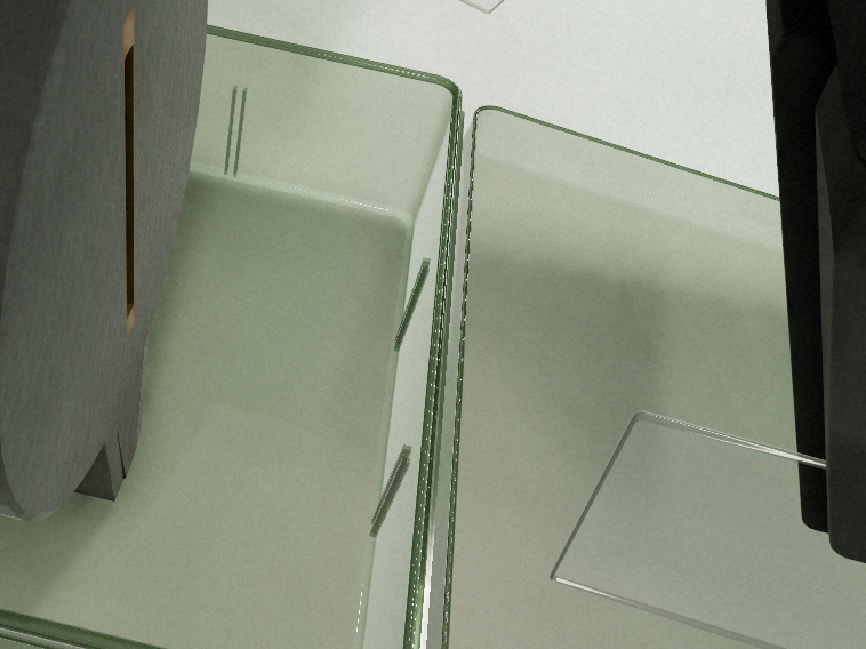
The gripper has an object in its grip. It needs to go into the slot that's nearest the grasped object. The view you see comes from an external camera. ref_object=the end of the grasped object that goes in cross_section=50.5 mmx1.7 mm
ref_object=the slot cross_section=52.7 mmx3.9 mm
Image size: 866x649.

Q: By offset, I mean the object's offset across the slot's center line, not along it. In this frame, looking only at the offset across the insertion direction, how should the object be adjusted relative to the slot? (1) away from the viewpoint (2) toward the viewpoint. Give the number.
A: 2
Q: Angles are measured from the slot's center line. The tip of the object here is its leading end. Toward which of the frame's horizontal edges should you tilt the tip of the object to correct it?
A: Toward the bottom edge
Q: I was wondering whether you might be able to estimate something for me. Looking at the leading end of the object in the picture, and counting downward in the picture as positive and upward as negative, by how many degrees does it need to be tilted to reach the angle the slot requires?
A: +2.4°
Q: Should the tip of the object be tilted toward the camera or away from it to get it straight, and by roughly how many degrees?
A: Toward the camera, 10.4°
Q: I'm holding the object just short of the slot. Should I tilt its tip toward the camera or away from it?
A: Toward the camera.
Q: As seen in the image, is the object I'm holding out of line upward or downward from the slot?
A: downward
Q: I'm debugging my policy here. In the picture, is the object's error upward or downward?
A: Downward
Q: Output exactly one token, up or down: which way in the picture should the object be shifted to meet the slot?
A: up
